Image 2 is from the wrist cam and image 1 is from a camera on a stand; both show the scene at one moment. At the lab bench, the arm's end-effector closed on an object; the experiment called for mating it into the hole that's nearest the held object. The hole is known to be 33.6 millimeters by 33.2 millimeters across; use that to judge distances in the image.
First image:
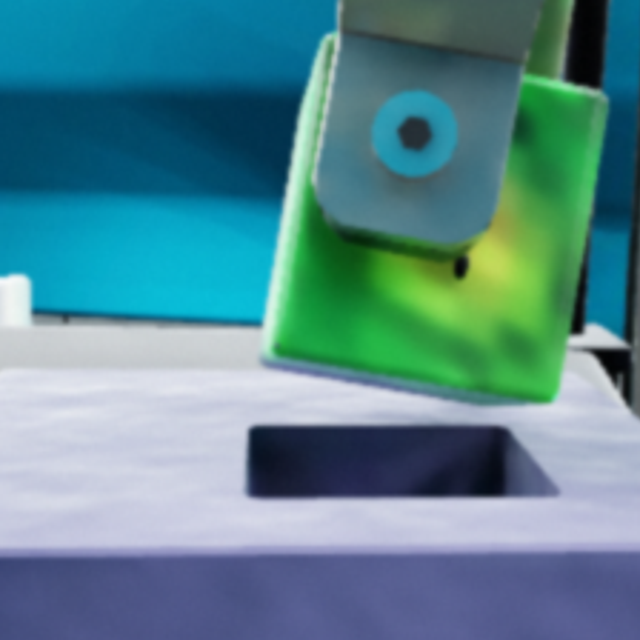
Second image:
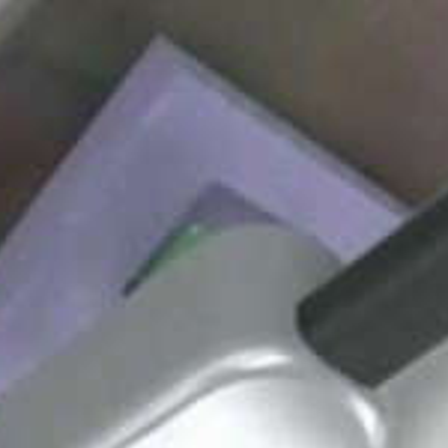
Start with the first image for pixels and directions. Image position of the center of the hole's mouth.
[390, 457]
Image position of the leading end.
[393, 385]
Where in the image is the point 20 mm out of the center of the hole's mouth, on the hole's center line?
[395, 284]
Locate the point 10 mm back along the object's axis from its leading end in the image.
[408, 303]
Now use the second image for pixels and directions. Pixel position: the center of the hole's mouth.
[223, 270]
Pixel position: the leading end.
[210, 308]
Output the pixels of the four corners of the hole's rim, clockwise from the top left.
[211, 176], [324, 246], [234, 353], [118, 294]
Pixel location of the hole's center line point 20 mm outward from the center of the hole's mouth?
[250, 321]
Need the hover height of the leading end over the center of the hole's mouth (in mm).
7.2
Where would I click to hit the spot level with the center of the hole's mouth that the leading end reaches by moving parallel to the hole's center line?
[202, 291]
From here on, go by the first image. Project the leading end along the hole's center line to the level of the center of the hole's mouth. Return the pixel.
[392, 443]
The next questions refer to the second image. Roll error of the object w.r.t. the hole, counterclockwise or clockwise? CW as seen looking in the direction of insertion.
Counterclockwise
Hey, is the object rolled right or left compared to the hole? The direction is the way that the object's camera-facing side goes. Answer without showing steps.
Left
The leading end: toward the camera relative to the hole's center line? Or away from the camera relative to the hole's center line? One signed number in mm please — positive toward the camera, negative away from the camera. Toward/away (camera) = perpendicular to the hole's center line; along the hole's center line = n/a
-2.5
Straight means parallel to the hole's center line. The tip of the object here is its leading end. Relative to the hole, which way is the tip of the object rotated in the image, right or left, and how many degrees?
Right, 16 degrees
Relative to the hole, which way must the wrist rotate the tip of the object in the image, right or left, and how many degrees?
Left, 16 degrees
